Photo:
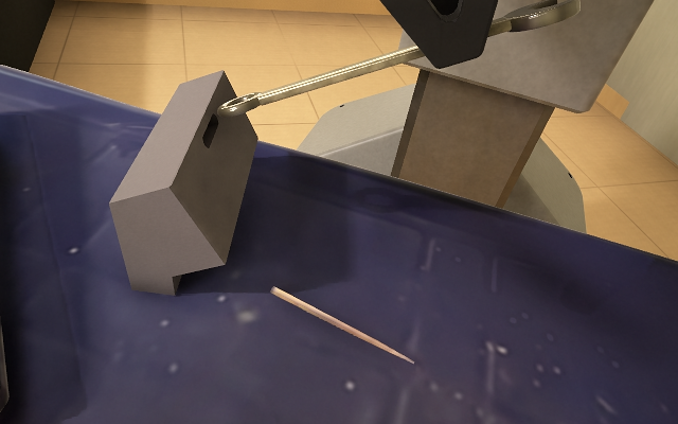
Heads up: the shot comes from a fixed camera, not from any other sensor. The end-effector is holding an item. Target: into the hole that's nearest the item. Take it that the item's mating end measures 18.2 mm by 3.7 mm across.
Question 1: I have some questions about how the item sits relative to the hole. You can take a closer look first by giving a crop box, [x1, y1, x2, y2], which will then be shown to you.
[180, 0, 390, 210]
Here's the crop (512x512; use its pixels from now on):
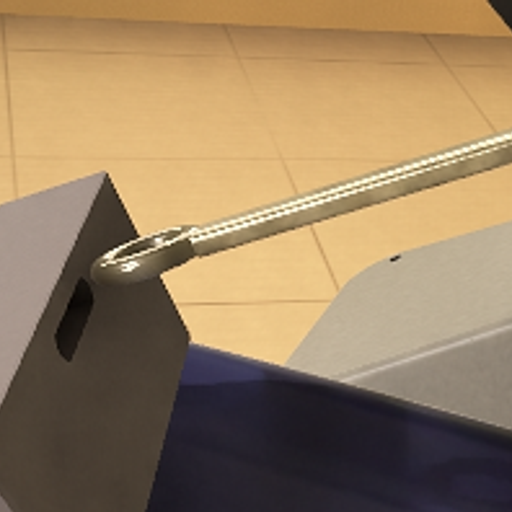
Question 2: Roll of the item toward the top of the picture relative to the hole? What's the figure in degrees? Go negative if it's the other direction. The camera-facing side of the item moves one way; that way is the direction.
14
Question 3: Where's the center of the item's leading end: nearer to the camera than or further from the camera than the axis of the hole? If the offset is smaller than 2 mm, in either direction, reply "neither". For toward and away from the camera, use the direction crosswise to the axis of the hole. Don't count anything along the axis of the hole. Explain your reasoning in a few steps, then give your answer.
Leading end at (95, 272), hole at (75, 318)
Gap along the axis ≈ 2.3 mm
Pushed straight in, it lands at (81, 276)
Its miss has a component of 20.3 px further from the camera
Scale that way ≈ 2.78 px/mm
Offset = 20.3 / 2.78 = 7.3 mm
Answer: further
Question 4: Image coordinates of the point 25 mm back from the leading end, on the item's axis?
(247, 225)
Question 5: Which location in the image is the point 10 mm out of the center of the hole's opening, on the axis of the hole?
(136, 300)
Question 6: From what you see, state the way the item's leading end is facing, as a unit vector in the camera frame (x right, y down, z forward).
[-0.95, 0.22, 0.23]
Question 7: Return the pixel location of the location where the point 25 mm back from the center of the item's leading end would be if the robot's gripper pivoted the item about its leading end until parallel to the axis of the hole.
(248, 225)
